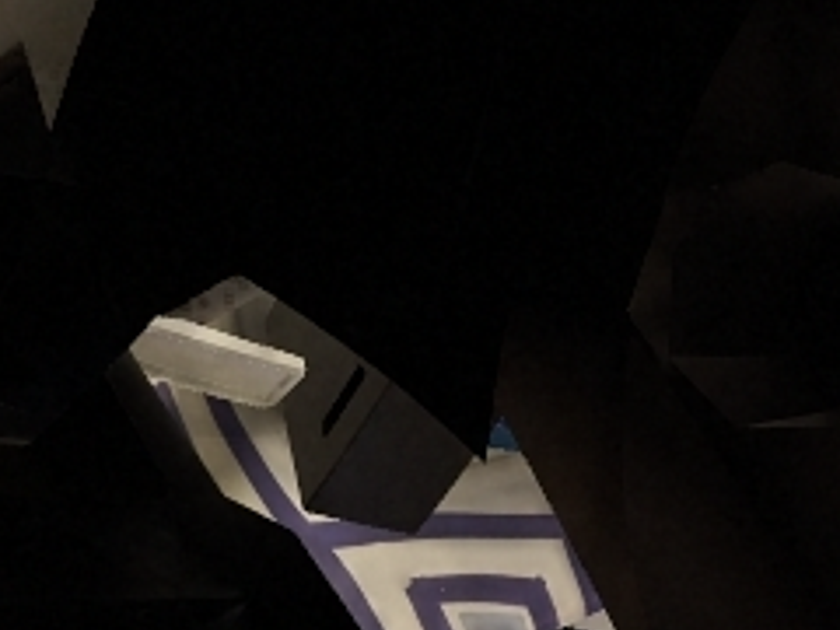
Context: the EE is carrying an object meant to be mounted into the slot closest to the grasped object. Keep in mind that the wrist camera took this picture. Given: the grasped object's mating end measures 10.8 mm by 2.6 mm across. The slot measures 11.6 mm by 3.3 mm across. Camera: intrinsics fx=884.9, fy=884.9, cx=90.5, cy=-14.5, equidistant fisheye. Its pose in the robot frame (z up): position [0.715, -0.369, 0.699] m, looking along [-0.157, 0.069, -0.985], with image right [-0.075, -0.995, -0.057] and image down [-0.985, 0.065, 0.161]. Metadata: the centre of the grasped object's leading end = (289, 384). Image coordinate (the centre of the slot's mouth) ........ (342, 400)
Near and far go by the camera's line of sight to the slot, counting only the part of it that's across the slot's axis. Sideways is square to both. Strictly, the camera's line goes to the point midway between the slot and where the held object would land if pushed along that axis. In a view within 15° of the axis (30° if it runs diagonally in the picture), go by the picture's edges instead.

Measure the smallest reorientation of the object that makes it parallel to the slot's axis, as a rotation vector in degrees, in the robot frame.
[0, 0, -1]
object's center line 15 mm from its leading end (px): (175, 349)

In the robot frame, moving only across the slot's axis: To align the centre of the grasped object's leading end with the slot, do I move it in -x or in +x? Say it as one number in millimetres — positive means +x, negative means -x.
-3.3

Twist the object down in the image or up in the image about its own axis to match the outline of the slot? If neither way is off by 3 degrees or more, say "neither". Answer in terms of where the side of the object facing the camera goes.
up

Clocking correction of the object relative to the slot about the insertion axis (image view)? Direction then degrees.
CCW 23 deg

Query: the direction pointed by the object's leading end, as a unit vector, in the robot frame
[-0.42, -0.91, 0.01]

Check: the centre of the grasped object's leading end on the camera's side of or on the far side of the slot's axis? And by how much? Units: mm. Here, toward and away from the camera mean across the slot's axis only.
camera's side, 7.2 mm

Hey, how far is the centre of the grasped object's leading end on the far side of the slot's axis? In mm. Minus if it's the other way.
-7.2
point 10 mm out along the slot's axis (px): (276, 381)
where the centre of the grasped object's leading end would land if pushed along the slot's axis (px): (365, 406)
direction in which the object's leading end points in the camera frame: [0.93, 0.36, 0.00]
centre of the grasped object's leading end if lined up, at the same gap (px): (270, 379)

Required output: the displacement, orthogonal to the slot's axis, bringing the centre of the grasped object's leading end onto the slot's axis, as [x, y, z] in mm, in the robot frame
[-3.3, 1.6, -6.2]
